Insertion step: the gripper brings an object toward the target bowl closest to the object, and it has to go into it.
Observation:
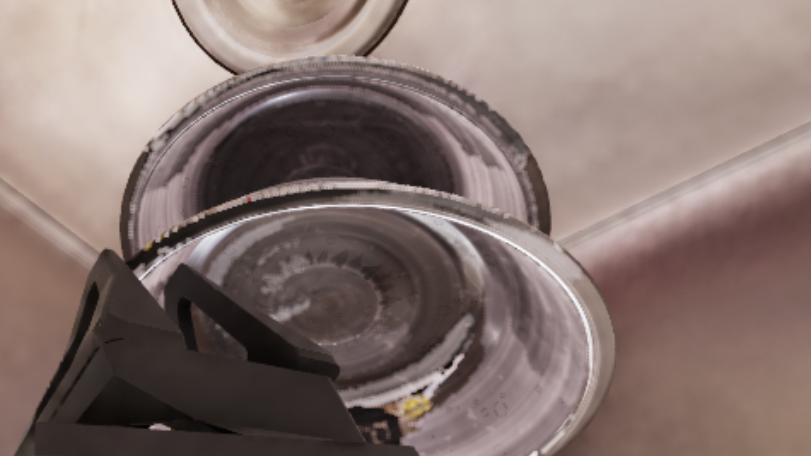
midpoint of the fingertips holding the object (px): (139, 269)
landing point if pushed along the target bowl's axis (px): (324, 298)

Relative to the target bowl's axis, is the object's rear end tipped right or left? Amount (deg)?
right, 2°

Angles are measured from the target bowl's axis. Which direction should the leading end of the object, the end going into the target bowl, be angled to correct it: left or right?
right
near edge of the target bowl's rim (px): (318, 76)
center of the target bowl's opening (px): (320, 270)
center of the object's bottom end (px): (324, 305)

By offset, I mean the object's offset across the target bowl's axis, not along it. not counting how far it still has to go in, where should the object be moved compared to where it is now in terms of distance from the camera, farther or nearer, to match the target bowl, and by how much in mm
nearer, 18.7 mm

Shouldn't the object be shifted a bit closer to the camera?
Yes

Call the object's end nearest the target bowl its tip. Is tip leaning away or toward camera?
away

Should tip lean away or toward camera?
toward
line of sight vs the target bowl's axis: 41°
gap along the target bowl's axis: 5.3 mm
